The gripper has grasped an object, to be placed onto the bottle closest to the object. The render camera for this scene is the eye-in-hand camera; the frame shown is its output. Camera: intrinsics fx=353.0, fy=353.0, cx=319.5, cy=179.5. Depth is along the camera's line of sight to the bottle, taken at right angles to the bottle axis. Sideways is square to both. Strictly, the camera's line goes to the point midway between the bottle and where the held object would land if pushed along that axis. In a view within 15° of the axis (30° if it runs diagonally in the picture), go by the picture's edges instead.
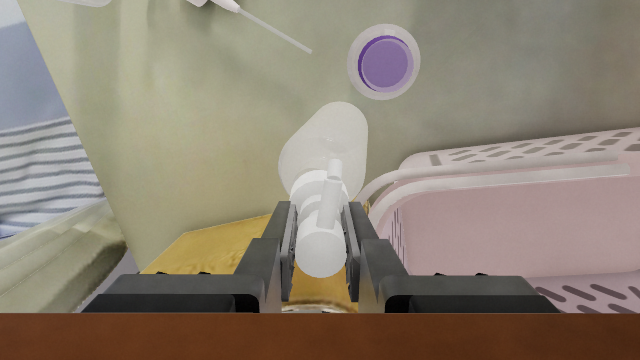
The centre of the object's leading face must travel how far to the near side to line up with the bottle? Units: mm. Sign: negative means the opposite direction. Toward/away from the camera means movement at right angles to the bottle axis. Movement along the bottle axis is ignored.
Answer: 1
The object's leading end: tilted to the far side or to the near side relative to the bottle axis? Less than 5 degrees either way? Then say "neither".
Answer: Far side
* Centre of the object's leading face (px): (318, 197)
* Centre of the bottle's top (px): (317, 178)
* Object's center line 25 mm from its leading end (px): (320, 218)
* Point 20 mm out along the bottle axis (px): (310, 193)
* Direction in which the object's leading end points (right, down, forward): [-0.02, -0.26, 0.96]
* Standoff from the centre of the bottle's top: 18 mm
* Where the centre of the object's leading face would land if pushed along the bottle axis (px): (324, 183)
